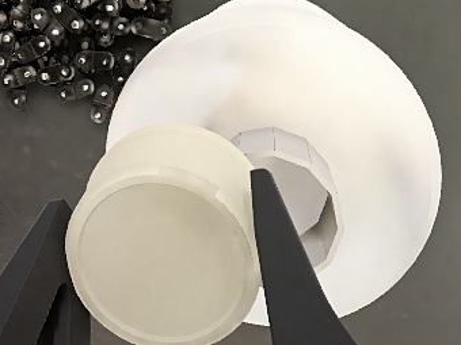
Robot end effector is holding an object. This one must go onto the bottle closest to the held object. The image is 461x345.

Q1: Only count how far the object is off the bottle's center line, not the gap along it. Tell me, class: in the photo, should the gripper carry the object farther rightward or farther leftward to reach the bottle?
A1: It should carry it farther rightward.
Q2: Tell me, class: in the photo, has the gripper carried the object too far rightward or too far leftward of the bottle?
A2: It has carried it too far leftward.
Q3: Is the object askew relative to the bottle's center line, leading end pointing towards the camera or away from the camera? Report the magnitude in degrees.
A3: towards, 1.7°
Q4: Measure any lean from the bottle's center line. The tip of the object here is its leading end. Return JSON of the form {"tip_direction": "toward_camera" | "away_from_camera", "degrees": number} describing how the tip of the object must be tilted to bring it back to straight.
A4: {"tip_direction": "away_from_camera", "degrees": 1.7}
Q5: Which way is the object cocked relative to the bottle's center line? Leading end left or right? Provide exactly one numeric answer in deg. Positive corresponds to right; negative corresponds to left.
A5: -1.0
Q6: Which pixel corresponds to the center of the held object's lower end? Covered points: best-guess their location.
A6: (177, 207)
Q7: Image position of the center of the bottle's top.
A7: (269, 219)
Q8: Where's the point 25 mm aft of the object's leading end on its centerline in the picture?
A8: (159, 263)
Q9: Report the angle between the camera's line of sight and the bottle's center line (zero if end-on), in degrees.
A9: 22.4°
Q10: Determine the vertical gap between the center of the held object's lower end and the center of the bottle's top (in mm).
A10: 4 mm
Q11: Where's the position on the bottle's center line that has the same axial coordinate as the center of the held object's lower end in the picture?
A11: (269, 226)
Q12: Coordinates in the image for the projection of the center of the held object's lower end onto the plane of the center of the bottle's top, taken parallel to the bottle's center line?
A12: (179, 200)
